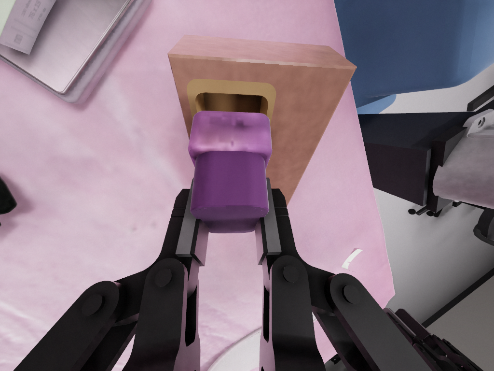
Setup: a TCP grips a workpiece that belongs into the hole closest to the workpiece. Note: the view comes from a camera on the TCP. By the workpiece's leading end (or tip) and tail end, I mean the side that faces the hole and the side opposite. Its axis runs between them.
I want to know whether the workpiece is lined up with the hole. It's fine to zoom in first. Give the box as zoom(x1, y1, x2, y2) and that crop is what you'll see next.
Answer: zoom(90, 40, 320, 270)
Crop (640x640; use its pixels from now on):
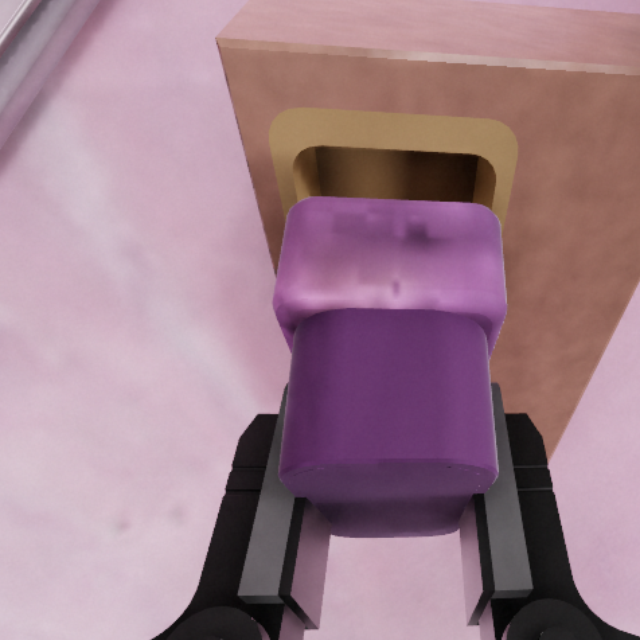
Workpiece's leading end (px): x=396, y=319
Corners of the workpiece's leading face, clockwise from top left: x=283, y=189, x=504, y=199, x=455, y=386, x=337, y=386
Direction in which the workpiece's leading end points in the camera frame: [-0.03, -0.91, 0.41]
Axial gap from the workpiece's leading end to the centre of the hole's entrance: 9 mm
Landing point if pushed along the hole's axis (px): x=397, y=292
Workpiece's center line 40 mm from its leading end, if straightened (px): x=393, y=493
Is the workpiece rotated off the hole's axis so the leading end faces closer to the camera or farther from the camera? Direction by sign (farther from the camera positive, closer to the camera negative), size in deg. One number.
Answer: -14
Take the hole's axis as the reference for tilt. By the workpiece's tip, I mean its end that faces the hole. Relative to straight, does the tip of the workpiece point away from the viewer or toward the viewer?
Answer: toward
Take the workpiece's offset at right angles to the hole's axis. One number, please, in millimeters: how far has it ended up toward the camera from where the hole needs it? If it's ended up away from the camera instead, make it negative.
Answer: +3 mm
